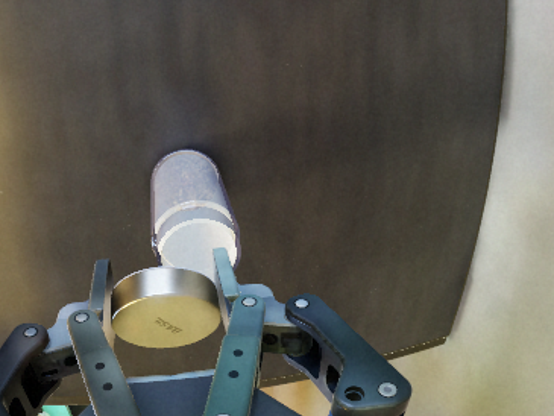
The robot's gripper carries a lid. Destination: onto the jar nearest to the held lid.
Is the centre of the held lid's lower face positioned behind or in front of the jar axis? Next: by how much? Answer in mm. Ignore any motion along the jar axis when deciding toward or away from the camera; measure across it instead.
behind, 3 mm
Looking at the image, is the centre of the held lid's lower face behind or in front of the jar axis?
behind
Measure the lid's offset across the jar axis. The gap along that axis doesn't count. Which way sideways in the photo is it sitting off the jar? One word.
left
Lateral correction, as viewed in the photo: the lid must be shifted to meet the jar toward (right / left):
Right
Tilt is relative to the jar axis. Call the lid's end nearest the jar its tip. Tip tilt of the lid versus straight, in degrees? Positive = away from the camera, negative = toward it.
-19°
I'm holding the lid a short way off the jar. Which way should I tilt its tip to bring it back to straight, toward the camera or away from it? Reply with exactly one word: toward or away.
away
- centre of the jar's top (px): [196, 242]
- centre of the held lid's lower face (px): [164, 297]
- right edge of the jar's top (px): [239, 237]
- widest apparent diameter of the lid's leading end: 106 px
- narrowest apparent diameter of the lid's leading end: 56 px
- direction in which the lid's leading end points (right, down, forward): [-0.12, -0.61, 0.78]
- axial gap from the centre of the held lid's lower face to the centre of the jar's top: 36 mm
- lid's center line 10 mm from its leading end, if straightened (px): [165, 312]
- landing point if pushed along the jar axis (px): [161, 251]
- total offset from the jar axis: 18 mm
